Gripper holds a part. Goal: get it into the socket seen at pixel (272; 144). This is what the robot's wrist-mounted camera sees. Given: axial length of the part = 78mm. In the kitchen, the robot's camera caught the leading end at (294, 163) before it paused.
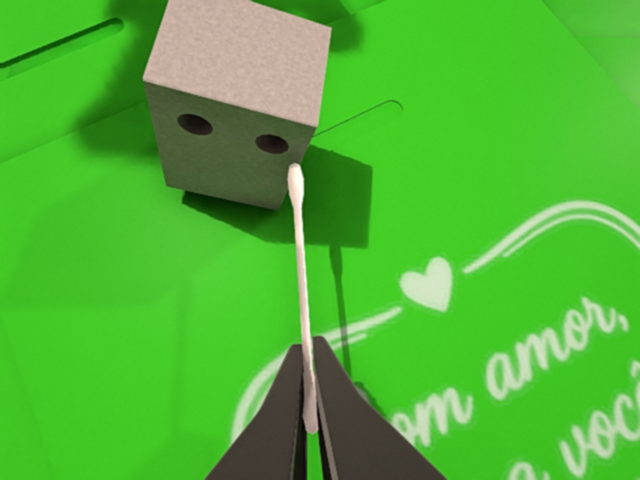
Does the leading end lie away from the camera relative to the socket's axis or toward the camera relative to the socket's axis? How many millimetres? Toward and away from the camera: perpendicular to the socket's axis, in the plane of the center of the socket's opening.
away, 5.7 mm

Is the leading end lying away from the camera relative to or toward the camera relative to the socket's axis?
away

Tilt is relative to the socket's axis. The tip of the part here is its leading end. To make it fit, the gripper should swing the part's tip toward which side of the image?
Right

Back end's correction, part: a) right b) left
b

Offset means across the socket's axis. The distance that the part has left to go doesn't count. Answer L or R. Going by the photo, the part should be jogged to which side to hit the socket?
L

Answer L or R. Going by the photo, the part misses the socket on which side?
R
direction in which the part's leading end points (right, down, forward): [-0.08, -0.94, 0.32]
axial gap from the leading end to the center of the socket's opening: 1.5 mm
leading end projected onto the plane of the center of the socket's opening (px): (295, 158)
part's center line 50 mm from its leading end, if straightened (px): (269, 321)
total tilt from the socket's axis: 11°
